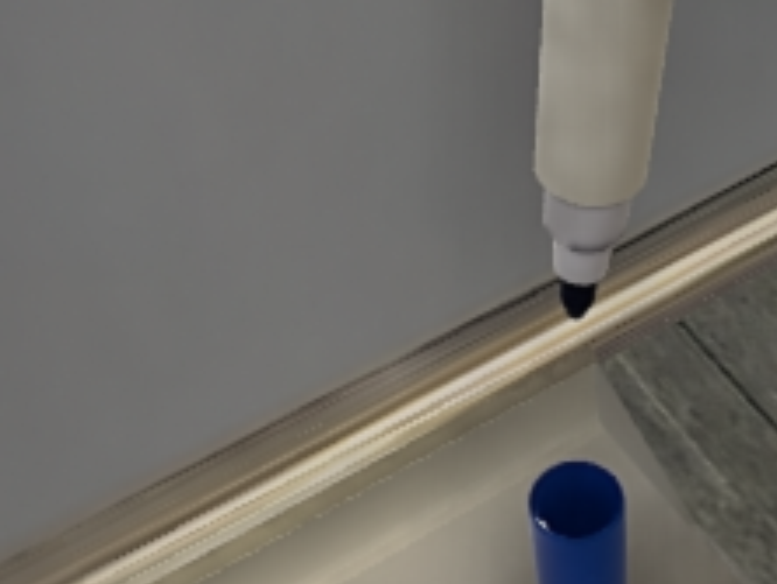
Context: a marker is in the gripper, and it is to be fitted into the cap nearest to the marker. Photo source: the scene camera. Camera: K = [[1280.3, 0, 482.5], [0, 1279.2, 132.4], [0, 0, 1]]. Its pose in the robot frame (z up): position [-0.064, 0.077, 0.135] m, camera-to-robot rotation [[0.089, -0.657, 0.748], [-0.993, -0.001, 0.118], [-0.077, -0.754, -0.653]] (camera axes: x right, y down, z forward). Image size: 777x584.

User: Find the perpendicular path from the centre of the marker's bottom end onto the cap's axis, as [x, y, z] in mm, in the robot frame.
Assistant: [-10.0, 0.1, 0.0]

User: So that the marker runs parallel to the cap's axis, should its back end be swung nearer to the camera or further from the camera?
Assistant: nearer

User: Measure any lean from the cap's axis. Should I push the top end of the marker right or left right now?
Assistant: Left

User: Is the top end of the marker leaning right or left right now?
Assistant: Right

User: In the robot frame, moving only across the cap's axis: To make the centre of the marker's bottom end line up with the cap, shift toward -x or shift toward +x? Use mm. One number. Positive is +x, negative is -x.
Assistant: -10.0

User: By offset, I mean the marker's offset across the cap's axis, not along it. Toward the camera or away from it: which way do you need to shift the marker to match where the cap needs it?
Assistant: Toward

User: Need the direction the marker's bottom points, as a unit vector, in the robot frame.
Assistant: [-0.05, 0.10, -0.99]

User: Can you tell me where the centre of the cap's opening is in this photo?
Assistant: (576, 499)

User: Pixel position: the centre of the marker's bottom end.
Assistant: (575, 316)

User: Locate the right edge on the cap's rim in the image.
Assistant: (617, 498)

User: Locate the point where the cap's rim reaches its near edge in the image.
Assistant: (577, 536)

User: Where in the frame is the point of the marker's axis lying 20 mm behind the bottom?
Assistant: (590, 172)

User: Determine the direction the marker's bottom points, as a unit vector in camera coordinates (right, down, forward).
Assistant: [-0.03, 0.78, 0.63]

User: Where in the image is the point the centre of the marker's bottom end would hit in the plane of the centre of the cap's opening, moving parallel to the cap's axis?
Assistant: (580, 423)
